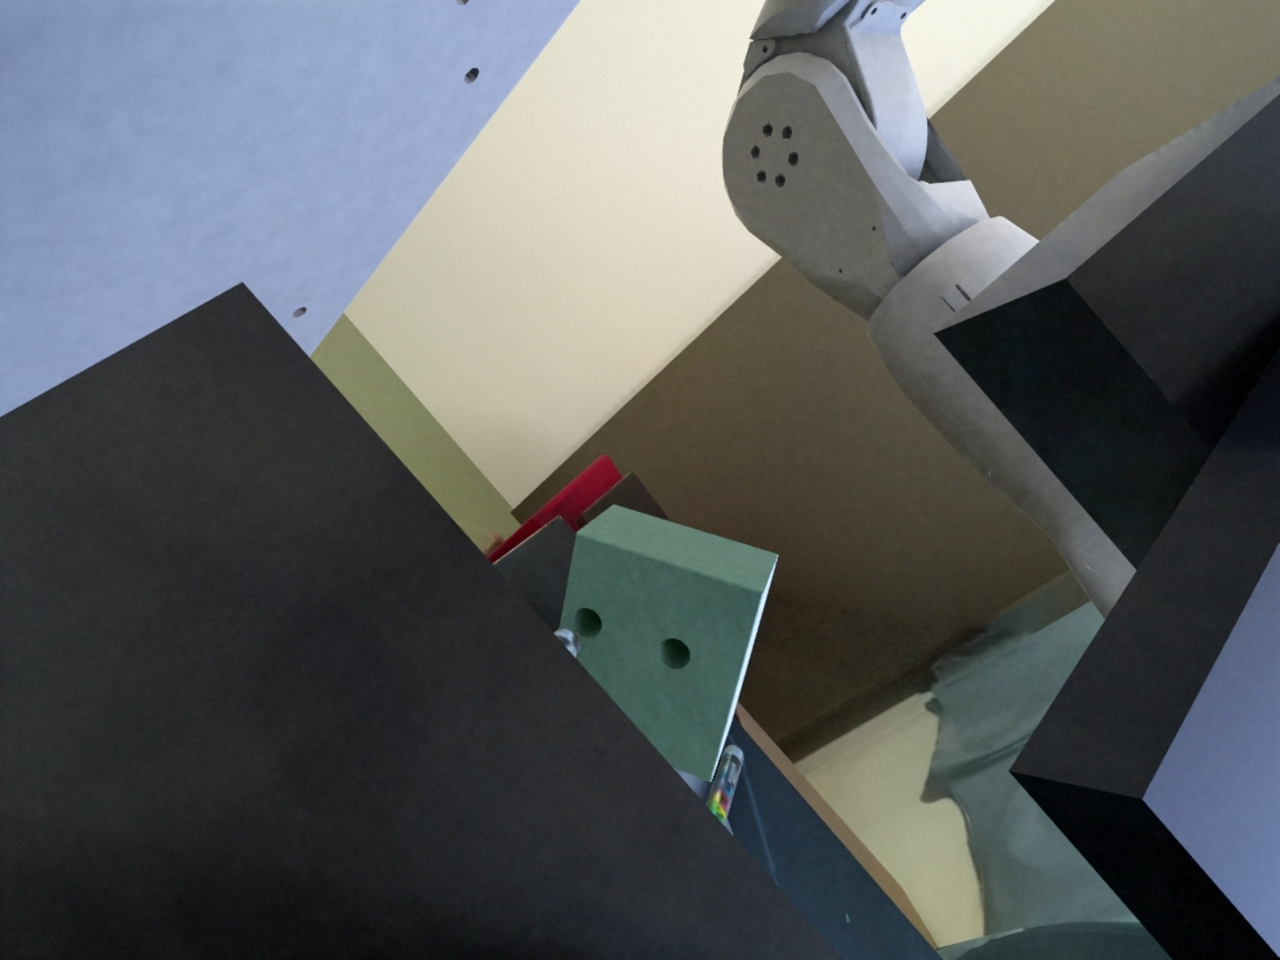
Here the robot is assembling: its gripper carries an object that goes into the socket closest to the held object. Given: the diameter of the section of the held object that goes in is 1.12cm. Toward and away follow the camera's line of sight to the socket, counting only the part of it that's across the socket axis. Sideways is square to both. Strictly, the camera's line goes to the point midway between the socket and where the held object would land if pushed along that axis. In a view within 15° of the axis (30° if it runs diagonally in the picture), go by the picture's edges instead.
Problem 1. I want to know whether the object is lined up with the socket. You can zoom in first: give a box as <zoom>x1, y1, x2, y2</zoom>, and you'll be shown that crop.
<zoom>540, 550, 660, 670</zoom>
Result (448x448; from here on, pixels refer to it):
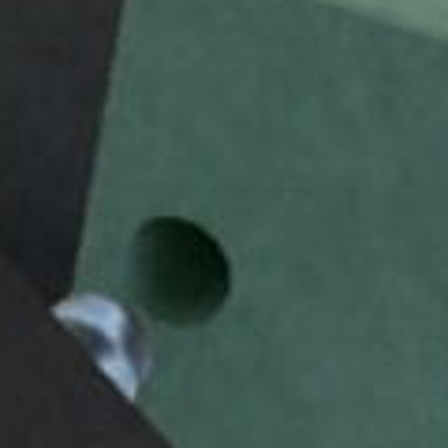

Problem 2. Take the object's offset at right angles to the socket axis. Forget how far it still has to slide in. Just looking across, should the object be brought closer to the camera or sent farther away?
farther away

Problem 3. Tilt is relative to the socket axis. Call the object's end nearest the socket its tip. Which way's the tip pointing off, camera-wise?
Away from the camera.

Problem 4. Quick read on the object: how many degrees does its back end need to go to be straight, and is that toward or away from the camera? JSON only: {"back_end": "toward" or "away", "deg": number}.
{"back_end": "away", "deg": 14.8}

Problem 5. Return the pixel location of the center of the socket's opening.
(175, 272)

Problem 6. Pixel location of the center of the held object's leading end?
(94, 347)

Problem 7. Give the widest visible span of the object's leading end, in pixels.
118

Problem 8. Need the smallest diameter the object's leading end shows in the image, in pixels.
110

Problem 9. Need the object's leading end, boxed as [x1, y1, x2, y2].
[38, 291, 151, 403]

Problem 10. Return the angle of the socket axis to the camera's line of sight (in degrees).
33.7

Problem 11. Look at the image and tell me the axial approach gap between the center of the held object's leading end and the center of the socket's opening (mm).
29

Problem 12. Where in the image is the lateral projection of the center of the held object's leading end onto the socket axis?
(58, 400)

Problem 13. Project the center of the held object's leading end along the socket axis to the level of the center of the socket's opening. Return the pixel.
(208, 223)
